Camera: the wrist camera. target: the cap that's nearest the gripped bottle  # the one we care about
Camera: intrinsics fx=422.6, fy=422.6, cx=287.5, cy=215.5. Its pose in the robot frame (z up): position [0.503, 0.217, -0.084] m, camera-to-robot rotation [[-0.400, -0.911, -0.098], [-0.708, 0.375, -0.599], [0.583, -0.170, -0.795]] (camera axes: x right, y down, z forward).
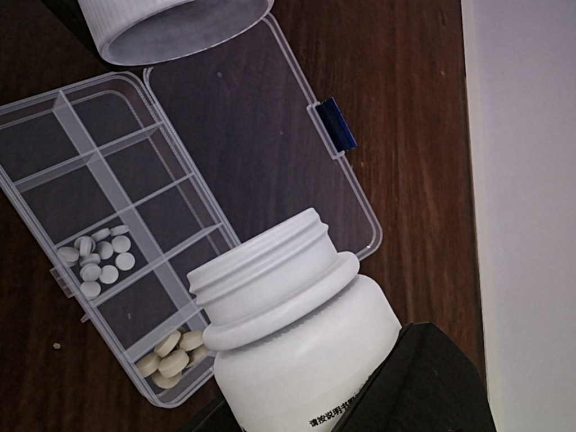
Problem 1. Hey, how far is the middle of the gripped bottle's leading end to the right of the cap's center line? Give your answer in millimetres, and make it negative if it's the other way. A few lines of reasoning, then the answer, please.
Leading end at x=251, y=239, cap at x=190, y=32
Gap along the axis ≈ 36.0 mm
Pushed straight in, it lands at x=173, y=34
Its miss has a component of 16.7 px to the left
Scale that way ≈ 6.17 px/mm
Offset = 16.7 / 6.17 = 2.7 mm
Final answer: -2.7

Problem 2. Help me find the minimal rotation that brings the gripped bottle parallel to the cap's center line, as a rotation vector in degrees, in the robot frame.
[0, -14, 0]

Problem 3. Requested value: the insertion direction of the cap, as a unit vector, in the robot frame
[0.99, 0.00, 0.11]

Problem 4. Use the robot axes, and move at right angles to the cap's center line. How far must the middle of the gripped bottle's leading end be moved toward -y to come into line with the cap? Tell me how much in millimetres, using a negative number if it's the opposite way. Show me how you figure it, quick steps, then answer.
Move to the right ≈ 2.7 mm, along [-0.06, -0.84, 0.54]
Move away from the viewer ≈ 1.7 mm, along [0.10, -0.54, -0.84]
y: 2.7 × -0.84 + 1.7 × -0.54 = -3.2 mm
Final answer: 3.2

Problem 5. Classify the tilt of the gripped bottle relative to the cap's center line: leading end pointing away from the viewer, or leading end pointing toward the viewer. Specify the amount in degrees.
11° away

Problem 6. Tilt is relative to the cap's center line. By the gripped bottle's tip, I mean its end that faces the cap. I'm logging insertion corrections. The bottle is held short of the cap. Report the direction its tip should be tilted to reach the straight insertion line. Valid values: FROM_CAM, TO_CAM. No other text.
TO_CAM

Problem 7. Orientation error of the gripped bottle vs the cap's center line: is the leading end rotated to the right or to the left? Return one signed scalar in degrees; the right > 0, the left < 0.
-7

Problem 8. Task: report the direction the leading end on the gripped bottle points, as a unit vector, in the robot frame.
[0.99, 0.00, -0.12]
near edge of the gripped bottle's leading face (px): x=248, y=242
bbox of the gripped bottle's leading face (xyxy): [185, 206, 313, 274]
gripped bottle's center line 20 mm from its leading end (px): x=304, y=339
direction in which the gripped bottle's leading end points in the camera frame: [-0.47, -0.88, 0.00]
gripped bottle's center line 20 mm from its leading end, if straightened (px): x=288, y=338
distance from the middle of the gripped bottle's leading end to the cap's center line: 3.2 mm
